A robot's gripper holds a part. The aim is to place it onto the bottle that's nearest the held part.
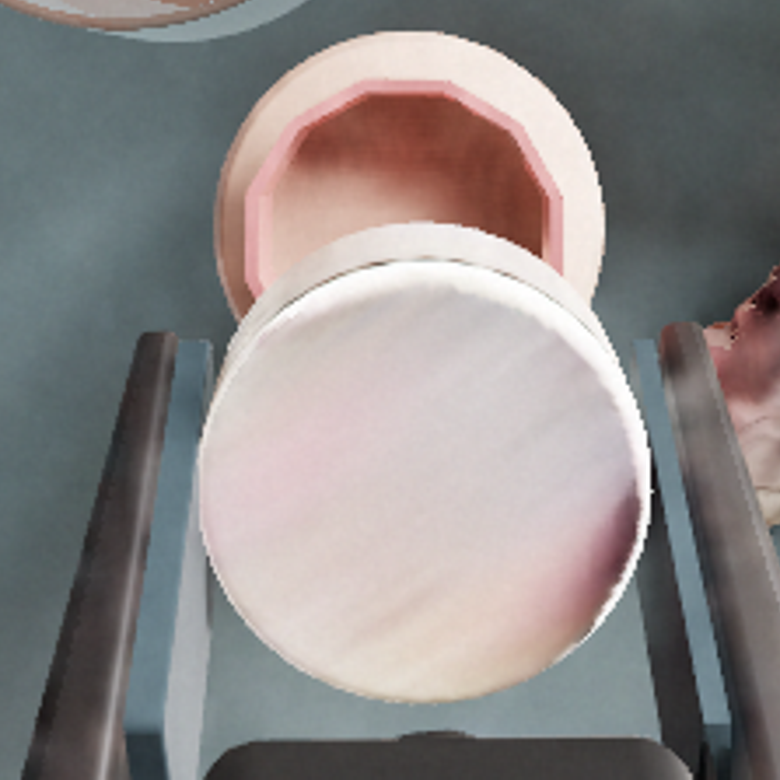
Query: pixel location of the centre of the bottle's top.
(404, 237)
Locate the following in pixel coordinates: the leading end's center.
(419, 418)
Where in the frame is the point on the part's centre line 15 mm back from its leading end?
(423, 477)
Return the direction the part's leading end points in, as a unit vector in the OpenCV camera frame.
[0.00, -0.13, 0.99]
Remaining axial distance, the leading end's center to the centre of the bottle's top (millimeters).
Unclear from nearly end-on: roughly 0 to 20 mm. A side view would settle it.
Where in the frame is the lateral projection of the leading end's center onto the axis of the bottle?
(402, 244)
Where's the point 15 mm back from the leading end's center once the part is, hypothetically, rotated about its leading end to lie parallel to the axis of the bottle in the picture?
(417, 445)
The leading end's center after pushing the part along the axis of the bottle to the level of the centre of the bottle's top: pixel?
(421, 401)
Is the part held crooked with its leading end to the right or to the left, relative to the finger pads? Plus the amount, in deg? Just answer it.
0°
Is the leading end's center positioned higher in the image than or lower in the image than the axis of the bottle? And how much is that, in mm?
Lower, 17.4 mm
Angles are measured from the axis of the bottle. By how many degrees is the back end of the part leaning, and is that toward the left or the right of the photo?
2°, toward the right.
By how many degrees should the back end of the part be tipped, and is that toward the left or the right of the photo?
2°, toward the left.
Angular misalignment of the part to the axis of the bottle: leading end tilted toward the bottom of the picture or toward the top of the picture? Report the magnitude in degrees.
Up, 11°
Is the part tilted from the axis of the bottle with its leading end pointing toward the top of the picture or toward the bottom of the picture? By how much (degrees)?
Up, 11°
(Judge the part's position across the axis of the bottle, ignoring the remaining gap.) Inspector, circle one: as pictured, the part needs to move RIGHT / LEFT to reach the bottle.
Left
